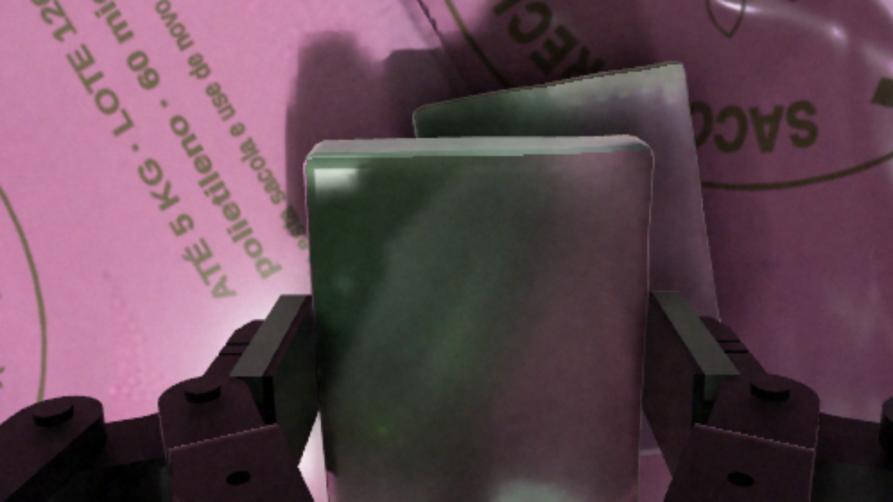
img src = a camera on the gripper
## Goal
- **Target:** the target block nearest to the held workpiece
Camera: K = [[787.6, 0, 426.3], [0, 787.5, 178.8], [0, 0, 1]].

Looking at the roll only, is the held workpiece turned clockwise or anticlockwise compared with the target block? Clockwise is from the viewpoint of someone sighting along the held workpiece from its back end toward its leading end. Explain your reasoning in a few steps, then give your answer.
Across its leading end, its midline runs from (327, 316) to (632, 312)
Matched to the target block, that would run from (329, 335) to (631, 292)
So it's rolled about 8° clockwise
Answer: Clockwise
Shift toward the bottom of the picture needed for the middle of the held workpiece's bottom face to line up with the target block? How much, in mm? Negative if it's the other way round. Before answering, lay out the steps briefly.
Leading end at (477, 314), target block at (576, 277)
Gap along the axis ≈ 8.0 mm
Pushed straight on, it lands at (477, 304)
Its miss has a component of 27.7 px toward the bottom of the picture
Scale that way ≈ 4.77 px/mm
Offset = 27.7 / 4.77 = 5.8 mm
Answer: -5.8
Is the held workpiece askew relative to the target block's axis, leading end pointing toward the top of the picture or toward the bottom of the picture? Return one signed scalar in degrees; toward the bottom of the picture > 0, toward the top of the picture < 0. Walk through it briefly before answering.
Leading end at (477, 314)
10 mm back along its center line: (478, 337)
If it were straight, that would be at (478, 328)
The difference has a component of 8.6 px toward the bottom of the picture
At about 5.3 px/mm, that's 8.6 / 5.3 = 1.6 mm
Its back end leans asin(1.6 / 10) = 9° that way, so its leading end points toward the top of the picture
Answer: -9
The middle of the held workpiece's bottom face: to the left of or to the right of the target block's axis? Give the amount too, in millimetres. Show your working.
Leading end at (477, 314), target block at (576, 277)
Gap along the axis ≈ 8.0 mm
Pushed straight on, it lands at (477, 304)
Its miss has a component of 98.7 px to the left
Scale that way ≈ 4.89 px/mm
Offset = 98.7 / 4.89 = 20.2 mm
Answer: 20.2 mm left
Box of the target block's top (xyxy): [409, 59, 740, 482]
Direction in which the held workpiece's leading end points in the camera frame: [0.05, -0.25, 0.97]
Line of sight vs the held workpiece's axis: 24 degrees
